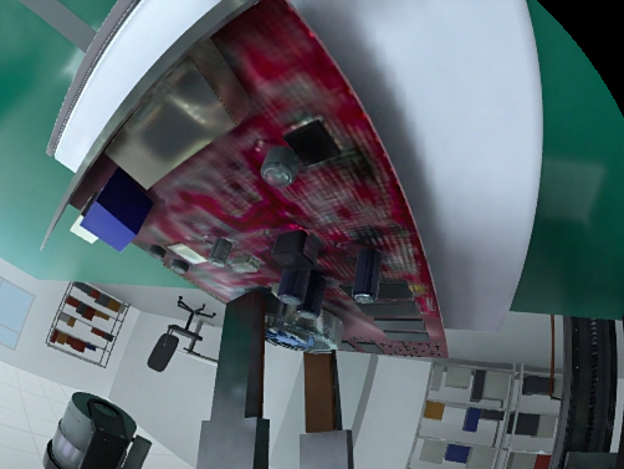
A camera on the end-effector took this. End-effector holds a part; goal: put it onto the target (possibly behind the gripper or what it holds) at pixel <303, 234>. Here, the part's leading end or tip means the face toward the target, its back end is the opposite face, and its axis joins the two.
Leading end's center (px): (293, 288)
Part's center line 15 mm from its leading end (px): (283, 326)
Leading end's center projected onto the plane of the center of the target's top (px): (302, 257)
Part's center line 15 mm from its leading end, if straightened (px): (281, 326)
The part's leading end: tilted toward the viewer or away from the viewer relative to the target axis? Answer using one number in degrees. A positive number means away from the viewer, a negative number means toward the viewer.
1
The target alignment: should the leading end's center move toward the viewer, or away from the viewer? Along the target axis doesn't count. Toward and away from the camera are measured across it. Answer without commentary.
Toward
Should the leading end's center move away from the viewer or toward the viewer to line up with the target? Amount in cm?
Toward, 1.7 cm
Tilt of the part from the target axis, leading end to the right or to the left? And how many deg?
Left, 2 degrees
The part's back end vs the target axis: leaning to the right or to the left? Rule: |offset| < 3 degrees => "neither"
neither
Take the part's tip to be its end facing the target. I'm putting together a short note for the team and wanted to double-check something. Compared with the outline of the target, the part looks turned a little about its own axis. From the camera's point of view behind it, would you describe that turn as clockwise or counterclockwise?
Counterclockwise
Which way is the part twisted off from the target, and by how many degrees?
Counterclockwise, 3°
